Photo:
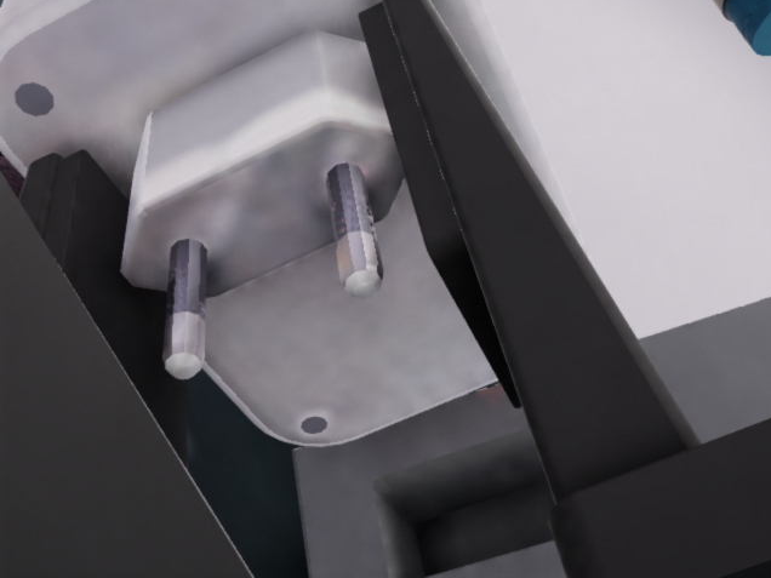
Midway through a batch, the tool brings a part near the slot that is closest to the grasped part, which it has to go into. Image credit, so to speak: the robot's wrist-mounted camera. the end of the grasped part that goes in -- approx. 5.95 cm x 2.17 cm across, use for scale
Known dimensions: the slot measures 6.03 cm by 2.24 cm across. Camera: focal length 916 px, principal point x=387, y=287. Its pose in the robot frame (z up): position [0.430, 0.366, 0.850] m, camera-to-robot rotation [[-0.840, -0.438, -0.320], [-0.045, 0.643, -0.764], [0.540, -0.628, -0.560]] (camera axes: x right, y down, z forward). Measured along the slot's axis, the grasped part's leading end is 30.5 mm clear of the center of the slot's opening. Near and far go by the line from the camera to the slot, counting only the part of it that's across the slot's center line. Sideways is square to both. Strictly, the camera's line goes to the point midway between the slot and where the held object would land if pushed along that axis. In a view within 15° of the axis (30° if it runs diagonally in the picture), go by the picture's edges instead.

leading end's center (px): x=440, y=360

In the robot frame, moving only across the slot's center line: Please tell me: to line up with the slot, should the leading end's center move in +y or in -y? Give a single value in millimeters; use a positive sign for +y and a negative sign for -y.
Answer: +12.9

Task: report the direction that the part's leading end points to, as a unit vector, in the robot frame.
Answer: [-0.84, -0.09, -0.53]
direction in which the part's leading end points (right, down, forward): [0.42, 0.65, 0.64]

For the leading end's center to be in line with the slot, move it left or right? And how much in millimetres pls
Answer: 2.4 mm right

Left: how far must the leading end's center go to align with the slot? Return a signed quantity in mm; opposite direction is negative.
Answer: -2.4
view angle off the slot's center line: 21 degrees

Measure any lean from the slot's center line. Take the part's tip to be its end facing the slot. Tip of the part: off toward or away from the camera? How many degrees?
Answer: Toward, 15°

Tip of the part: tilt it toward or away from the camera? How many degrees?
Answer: Away, 15°
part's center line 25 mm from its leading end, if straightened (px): x=397, y=287

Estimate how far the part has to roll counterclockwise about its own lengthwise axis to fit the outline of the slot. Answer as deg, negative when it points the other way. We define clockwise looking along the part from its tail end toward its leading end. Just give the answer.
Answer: -2

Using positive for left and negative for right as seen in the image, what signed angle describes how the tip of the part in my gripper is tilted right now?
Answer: -2°

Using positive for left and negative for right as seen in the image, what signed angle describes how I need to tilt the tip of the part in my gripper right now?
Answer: 2°
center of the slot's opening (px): x=528, y=485

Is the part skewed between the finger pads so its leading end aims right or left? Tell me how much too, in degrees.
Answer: 1 degree right

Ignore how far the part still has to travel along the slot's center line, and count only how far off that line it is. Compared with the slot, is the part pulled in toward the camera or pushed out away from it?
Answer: Pushed out
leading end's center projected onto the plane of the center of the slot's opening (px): x=480, y=426

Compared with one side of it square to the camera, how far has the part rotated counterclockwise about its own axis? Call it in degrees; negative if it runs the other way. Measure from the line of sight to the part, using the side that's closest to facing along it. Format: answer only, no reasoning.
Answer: -14
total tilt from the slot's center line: 15 degrees
